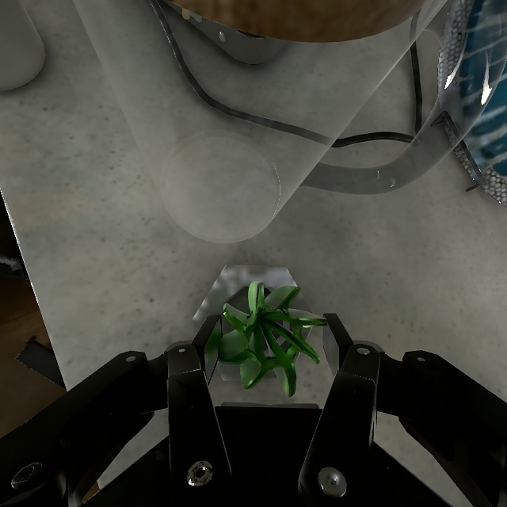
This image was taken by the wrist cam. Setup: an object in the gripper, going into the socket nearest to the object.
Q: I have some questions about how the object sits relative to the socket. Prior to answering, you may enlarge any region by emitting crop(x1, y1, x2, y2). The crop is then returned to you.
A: crop(180, 260, 330, 410)
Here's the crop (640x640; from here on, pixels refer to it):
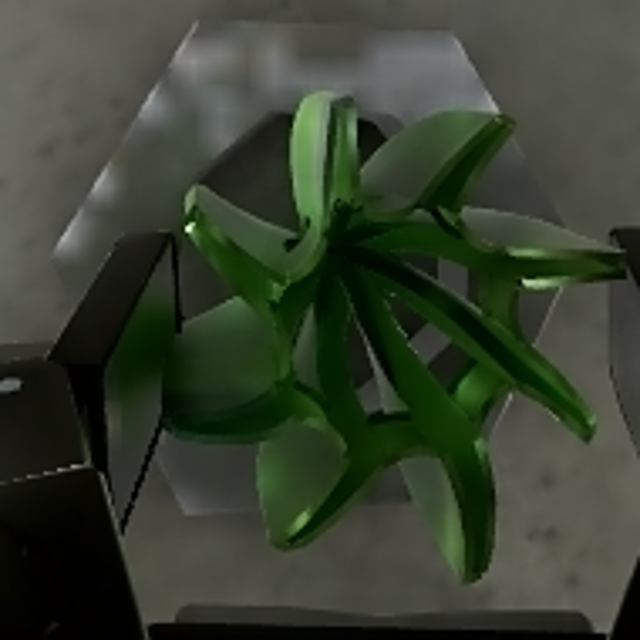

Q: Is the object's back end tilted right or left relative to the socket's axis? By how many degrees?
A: 1° left

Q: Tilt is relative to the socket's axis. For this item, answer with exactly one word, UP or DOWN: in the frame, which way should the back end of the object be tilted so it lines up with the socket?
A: UP

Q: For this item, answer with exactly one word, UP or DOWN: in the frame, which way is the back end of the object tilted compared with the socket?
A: DOWN

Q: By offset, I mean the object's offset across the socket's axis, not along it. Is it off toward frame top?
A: Yes

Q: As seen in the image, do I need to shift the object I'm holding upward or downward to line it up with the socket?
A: downward
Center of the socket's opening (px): (327, 255)
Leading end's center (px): (332, 249)
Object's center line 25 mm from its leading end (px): (363, 287)
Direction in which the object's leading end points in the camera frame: [-0.16, 0.04, 0.99]

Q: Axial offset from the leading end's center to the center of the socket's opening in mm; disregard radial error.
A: Hard to tell when looking along the axis: probably 0 to 6 mm. A look from the side would settle it.
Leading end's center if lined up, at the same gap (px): (330, 256)
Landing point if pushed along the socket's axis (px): (328, 248)
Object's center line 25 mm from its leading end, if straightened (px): (366, 259)
